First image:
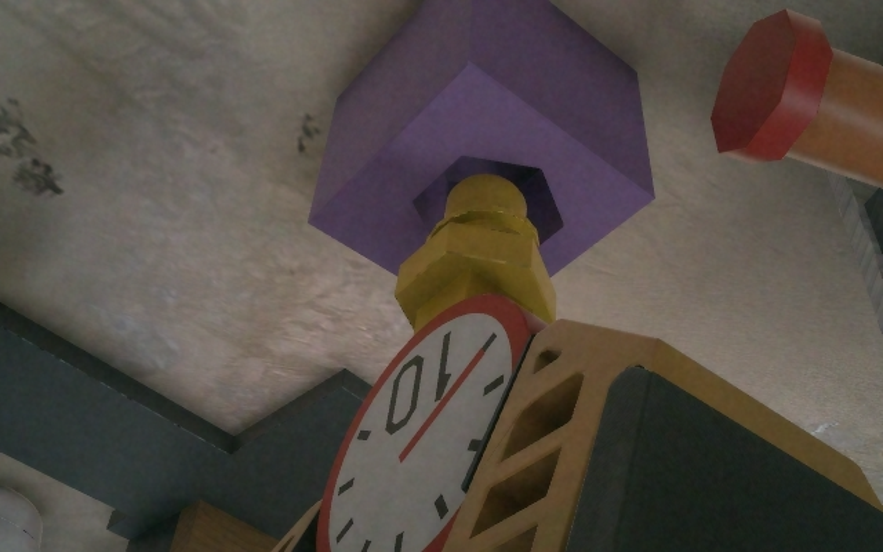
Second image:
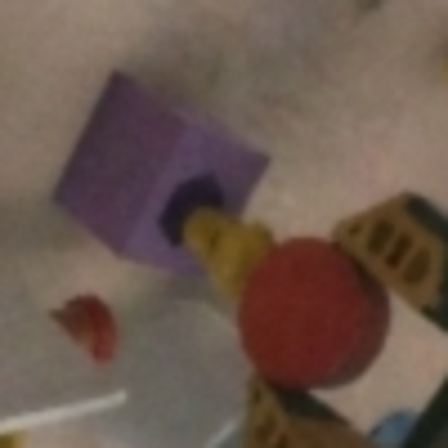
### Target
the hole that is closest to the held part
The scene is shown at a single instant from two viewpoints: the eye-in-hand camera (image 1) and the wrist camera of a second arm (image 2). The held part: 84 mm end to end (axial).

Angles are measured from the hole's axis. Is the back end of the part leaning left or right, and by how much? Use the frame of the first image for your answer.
Left, 2°
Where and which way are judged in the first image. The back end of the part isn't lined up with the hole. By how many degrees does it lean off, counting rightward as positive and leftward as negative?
-2°
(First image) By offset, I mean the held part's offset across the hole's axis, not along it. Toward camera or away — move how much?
5 mm away from the camera.
